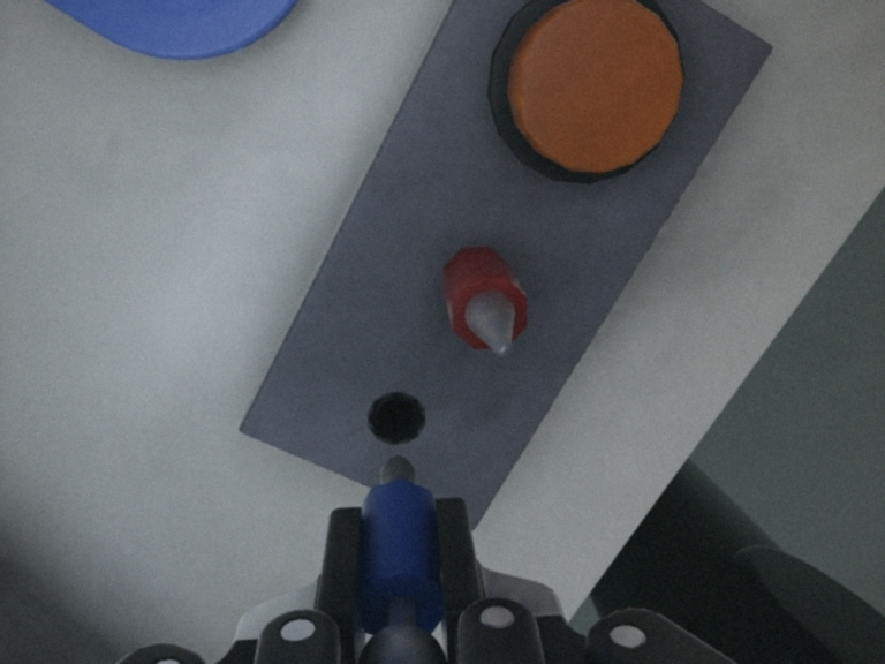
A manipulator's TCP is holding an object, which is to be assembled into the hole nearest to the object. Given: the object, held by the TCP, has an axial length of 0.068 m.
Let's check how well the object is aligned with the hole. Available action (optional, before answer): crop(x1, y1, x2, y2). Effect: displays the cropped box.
crop(280, 380, 480, 580)
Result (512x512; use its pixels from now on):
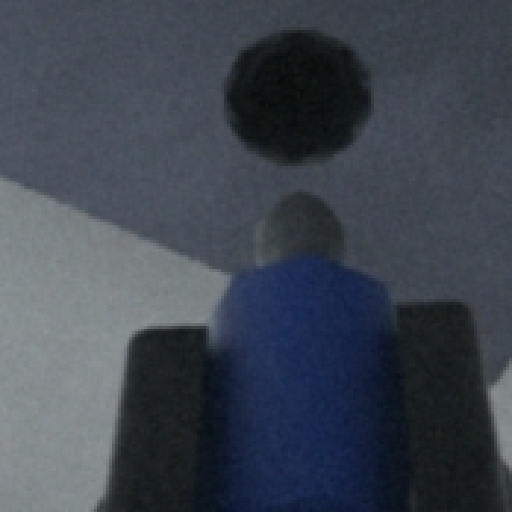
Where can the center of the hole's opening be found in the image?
x=298, y=98
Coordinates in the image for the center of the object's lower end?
x=300, y=213
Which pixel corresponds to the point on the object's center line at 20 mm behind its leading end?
x=303, y=353
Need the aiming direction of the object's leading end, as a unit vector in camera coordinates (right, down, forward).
[-0.06, -0.42, 0.90]
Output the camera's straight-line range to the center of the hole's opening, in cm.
20.9 cm
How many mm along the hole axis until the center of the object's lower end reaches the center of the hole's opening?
24 mm
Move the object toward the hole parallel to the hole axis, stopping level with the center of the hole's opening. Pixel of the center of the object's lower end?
x=297, y=98
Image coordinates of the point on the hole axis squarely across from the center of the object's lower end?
x=301, y=212
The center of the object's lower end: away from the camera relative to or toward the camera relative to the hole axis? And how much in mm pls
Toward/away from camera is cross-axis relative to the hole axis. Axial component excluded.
0 mm
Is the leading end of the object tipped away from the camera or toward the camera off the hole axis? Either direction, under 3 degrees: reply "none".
Toward
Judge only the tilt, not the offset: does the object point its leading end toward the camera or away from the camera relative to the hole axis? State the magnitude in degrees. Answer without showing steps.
5 degrees toward
